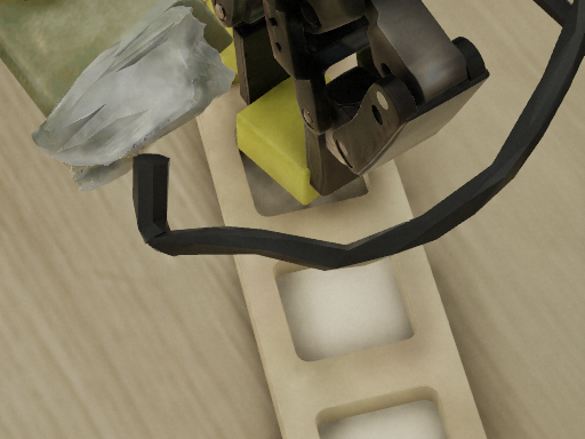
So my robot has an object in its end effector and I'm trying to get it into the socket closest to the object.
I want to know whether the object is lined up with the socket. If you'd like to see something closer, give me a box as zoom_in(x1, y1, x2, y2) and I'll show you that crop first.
zoom_in(130, 10, 410, 290)
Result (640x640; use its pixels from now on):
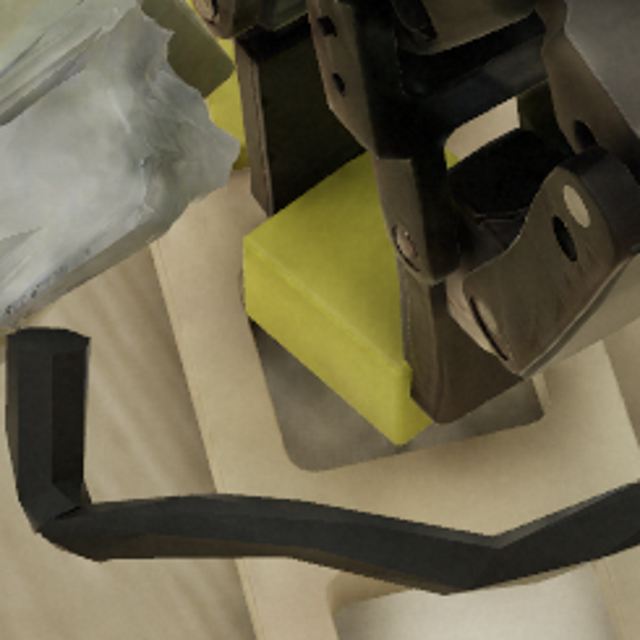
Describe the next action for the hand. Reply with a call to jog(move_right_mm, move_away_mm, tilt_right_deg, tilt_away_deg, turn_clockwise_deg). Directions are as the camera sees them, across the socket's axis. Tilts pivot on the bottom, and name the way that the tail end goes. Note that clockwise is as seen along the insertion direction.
jog(-1.6, -0.9, -2, -3, 29)
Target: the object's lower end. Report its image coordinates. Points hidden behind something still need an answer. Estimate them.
[404, 319]
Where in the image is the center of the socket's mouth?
[393, 339]
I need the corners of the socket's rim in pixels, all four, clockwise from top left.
[232, 263], [489, 206], [558, 417], [292, 478]
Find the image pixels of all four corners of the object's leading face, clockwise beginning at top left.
[241, 313], [409, 192], [567, 324], [399, 452]
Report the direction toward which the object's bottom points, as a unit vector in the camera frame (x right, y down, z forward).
[0.00, 0.57, 0.82]
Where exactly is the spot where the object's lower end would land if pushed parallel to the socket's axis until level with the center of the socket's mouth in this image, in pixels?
[405, 332]
